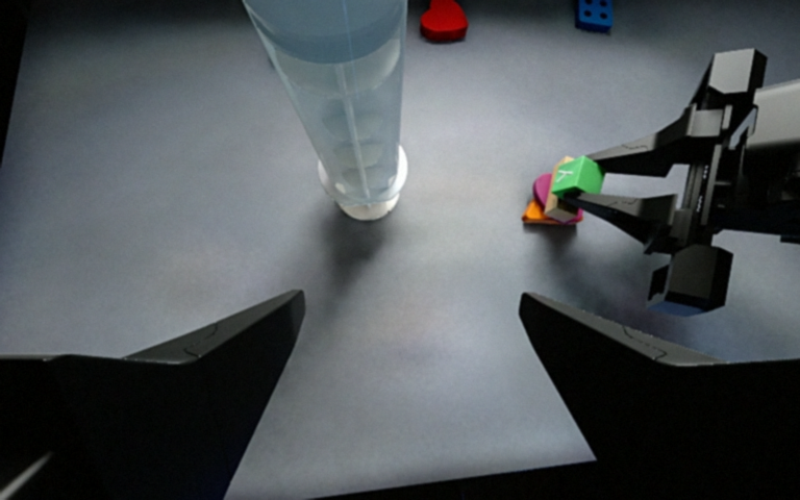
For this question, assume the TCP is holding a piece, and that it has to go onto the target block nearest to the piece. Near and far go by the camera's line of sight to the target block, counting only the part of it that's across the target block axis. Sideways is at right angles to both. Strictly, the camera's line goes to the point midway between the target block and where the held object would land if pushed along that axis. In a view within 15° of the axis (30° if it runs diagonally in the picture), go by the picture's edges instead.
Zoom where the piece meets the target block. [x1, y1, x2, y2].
[500, 150, 630, 280]
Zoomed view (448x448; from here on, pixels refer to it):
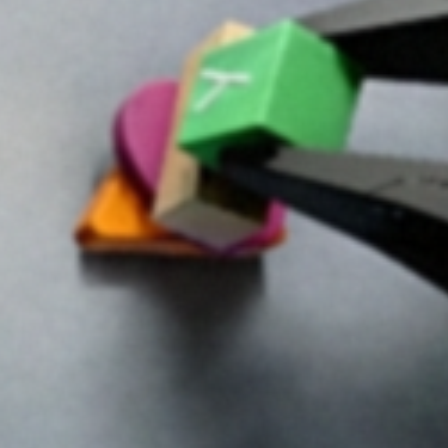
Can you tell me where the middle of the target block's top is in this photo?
(248, 121)
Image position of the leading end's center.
(225, 121)
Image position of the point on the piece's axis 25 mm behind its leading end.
(311, 97)
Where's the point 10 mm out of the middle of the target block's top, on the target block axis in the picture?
(271, 105)
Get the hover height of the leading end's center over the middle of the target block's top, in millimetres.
9 mm
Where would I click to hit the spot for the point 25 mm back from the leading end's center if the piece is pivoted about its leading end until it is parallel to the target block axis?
(287, 78)
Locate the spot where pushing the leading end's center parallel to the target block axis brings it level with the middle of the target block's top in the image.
(206, 135)
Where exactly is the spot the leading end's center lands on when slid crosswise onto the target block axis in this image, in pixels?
(269, 107)
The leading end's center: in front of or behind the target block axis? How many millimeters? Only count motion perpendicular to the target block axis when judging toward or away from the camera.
In front, 13 mm
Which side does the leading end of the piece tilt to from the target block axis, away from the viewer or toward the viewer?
Toward
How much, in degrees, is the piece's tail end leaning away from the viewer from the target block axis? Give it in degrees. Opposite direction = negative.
7
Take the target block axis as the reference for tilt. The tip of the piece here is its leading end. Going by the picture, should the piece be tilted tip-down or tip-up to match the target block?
tip-down
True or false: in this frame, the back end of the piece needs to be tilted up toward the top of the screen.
True
